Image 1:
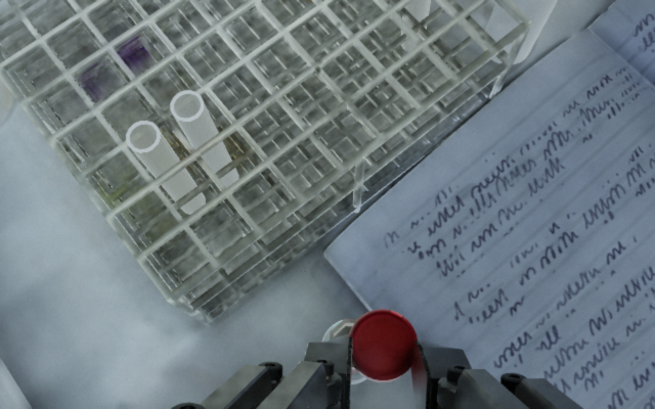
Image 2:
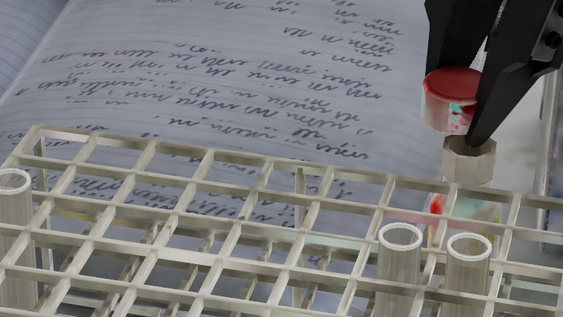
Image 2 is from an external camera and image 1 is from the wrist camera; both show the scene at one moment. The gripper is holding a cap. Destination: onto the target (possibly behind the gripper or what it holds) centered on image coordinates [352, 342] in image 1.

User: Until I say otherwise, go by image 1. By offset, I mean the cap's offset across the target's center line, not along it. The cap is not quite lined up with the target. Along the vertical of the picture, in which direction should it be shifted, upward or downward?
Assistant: Upward
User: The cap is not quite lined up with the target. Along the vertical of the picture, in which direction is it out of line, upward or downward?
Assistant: Downward
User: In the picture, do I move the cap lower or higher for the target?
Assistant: Move it higher in the picture.
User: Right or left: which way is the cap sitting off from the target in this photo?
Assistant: right
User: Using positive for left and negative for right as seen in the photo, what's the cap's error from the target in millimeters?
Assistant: -9.7 mm
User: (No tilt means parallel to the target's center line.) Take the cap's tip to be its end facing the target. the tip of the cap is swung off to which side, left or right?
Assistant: right
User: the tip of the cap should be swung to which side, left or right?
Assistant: left
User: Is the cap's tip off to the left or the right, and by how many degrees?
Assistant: The right, 2°
